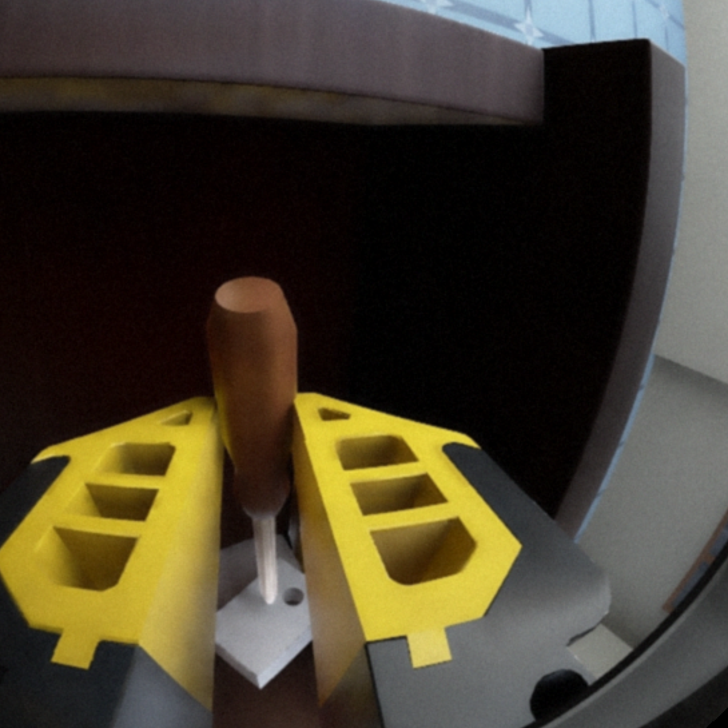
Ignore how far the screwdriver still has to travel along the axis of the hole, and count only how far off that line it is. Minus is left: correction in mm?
8.4 mm
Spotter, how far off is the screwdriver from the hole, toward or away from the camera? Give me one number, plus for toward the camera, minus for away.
+3.0 mm
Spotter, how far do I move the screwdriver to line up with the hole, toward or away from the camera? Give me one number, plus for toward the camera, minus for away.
-3.0 mm
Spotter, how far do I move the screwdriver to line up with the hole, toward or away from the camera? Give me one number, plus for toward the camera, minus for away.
-3.0 mm
